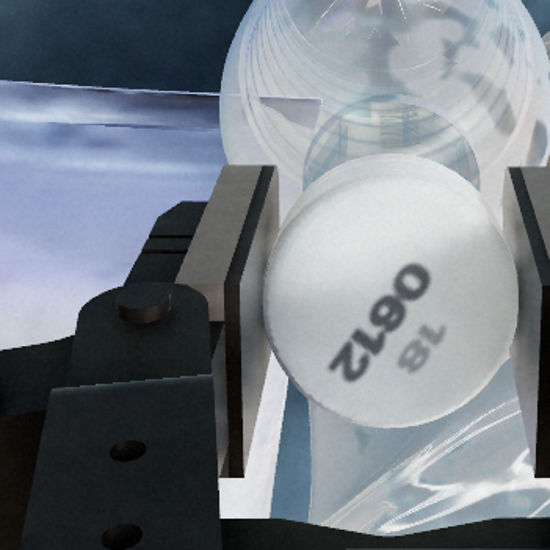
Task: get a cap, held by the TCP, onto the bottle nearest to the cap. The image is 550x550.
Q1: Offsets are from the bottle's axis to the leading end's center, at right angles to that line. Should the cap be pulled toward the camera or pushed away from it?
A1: pulled

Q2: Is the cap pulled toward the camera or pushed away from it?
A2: pushed

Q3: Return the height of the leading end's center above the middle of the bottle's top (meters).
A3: 0.006

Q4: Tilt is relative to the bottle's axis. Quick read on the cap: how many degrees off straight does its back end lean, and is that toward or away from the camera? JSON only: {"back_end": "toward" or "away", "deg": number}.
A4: {"back_end": "toward", "deg": 12}

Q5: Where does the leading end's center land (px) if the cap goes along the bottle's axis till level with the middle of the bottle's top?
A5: [389, 247]

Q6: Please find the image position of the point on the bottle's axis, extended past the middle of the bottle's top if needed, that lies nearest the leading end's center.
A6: [393, 243]

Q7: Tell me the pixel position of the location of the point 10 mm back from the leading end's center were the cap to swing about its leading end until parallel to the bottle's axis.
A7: [392, 305]

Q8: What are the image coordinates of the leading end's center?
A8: [390, 267]

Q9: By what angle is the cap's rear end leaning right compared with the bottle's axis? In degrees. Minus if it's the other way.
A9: 0

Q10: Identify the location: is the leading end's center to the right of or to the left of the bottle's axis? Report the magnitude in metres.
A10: 0.001 m left

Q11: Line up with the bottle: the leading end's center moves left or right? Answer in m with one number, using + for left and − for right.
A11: -0.001

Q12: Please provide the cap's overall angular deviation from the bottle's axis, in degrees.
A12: 12
